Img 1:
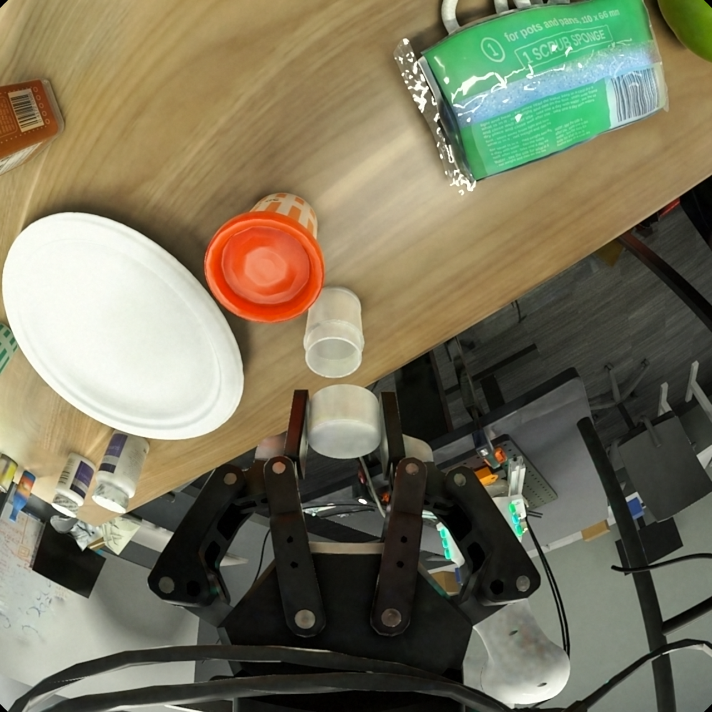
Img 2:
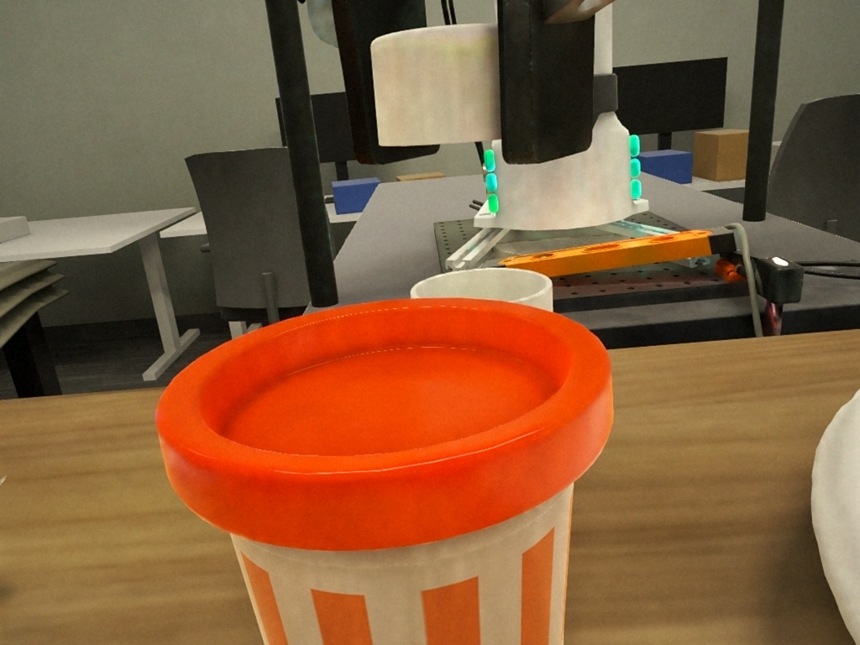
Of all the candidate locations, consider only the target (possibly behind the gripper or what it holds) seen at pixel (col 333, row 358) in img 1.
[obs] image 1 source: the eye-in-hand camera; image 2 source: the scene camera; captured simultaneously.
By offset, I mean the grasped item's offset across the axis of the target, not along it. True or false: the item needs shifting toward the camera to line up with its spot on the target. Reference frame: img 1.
True
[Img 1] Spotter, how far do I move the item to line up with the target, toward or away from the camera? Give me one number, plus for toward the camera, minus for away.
+3.0 mm
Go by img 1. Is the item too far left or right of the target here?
right
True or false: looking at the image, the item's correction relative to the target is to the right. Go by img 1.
False
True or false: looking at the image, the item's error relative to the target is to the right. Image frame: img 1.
True
